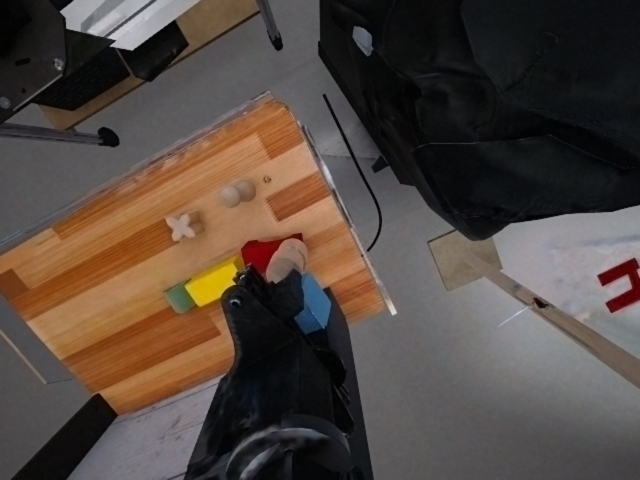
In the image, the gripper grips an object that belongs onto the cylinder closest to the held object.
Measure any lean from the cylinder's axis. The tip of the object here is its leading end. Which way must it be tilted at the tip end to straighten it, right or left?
left
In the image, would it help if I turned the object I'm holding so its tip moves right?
No
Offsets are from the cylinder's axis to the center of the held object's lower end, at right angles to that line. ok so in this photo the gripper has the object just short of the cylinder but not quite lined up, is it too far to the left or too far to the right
too far to the right
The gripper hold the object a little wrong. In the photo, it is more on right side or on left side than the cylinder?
Right side
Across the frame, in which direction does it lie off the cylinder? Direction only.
right
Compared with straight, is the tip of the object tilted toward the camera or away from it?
The tip is tilted 11° toward the camera.
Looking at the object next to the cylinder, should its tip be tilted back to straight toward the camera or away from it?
Its tip should be tilted back away from the camera.
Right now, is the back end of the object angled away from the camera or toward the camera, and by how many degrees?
Away from the camera, 11 degrees
